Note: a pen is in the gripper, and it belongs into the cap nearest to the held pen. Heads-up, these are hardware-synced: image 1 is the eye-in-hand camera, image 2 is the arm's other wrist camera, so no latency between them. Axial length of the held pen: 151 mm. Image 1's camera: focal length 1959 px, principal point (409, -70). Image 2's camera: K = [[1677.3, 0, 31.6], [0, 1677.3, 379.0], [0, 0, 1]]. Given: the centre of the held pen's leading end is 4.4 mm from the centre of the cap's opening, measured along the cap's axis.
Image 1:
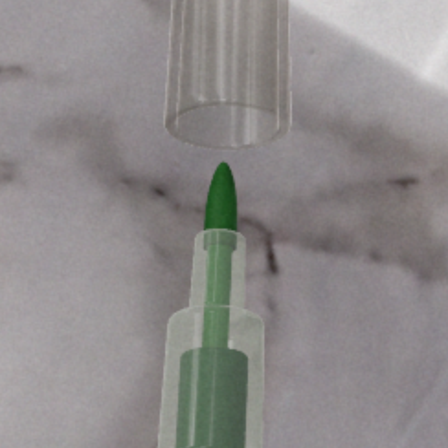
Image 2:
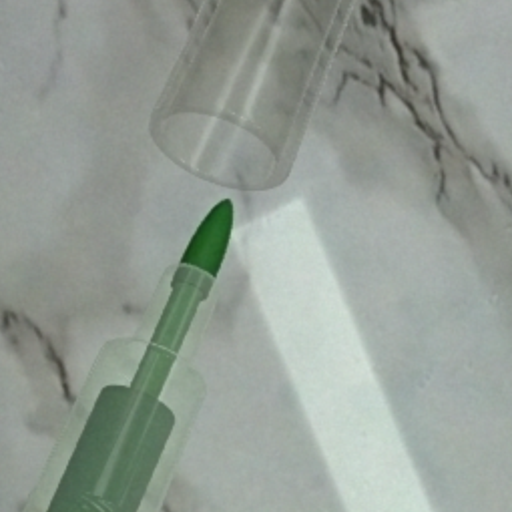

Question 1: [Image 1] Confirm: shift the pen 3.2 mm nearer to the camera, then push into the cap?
No. That move goes the wrong way. Shift the pen 3.2 mm further from the camera. Then guide it straight in.
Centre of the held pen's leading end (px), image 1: (223, 161)
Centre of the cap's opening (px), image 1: (227, 126)
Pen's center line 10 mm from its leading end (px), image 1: (218, 281)
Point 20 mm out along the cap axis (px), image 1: (222, 363)
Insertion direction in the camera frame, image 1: [-0.02, -0.88, 0.47]
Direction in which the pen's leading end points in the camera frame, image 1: [0.00, -0.88, 0.48]
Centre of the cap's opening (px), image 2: (217, 149)
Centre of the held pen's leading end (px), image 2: (228, 199)
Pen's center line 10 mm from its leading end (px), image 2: (173, 325)
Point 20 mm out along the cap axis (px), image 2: (110, 401)
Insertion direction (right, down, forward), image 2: [0.39, -0.87, 0.30]
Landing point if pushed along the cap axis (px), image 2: (251, 145)
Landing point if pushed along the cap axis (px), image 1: (224, 111)
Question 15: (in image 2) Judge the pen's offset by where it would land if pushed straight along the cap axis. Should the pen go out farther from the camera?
Yes
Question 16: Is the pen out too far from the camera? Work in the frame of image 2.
No
